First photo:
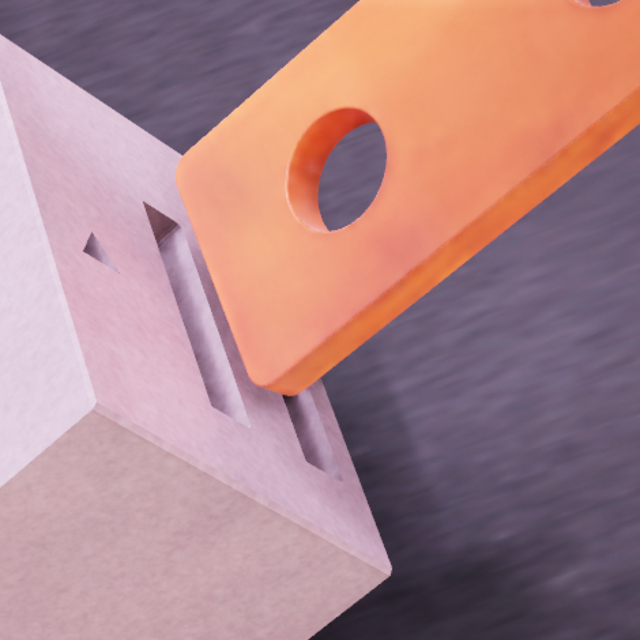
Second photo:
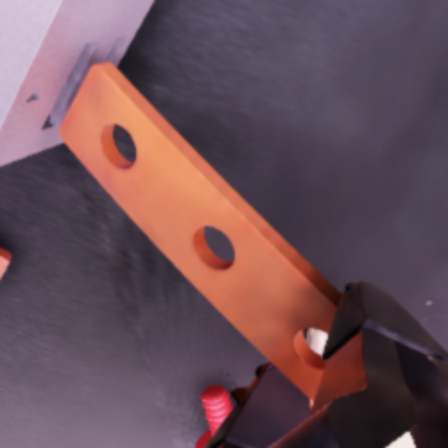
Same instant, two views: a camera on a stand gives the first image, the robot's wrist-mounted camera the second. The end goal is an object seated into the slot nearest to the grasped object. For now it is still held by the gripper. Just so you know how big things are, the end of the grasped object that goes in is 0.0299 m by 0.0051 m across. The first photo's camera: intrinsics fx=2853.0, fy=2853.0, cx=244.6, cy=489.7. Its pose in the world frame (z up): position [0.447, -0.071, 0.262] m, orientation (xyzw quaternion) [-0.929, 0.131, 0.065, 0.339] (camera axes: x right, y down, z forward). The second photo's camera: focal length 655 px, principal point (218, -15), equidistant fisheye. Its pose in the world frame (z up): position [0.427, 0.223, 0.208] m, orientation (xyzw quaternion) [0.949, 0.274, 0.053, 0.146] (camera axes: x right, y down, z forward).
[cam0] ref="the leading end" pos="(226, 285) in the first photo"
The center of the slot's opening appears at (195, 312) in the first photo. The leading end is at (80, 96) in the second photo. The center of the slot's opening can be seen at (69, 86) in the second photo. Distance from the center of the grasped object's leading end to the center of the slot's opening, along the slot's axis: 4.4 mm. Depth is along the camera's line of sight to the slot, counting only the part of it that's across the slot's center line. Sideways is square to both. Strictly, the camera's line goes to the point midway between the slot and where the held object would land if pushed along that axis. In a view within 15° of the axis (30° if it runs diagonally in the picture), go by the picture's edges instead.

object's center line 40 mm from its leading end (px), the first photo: (513, 47)
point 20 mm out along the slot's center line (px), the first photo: (336, 192)
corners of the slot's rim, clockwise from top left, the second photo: (86, 43), (99, 40), (54, 125), (40, 130)
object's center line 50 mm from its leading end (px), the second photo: (206, 232)
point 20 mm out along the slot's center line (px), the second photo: (120, 133)
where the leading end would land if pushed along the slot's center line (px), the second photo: (69, 86)
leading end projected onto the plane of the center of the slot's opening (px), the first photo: (196, 311)
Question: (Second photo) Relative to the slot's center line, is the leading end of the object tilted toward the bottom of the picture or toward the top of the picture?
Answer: up
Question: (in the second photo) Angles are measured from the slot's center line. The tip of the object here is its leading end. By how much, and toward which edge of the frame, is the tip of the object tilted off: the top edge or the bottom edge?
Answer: 6° toward the top edge
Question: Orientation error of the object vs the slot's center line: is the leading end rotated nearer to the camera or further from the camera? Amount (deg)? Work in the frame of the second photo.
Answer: 0°
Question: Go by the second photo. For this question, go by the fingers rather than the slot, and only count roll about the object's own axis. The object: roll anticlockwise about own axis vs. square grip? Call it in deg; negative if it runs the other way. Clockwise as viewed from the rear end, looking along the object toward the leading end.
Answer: 10
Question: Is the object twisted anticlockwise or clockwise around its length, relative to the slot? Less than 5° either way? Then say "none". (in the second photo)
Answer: anticlockwise
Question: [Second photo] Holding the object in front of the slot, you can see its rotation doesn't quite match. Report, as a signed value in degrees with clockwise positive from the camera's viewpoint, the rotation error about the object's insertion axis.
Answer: -10 degrees
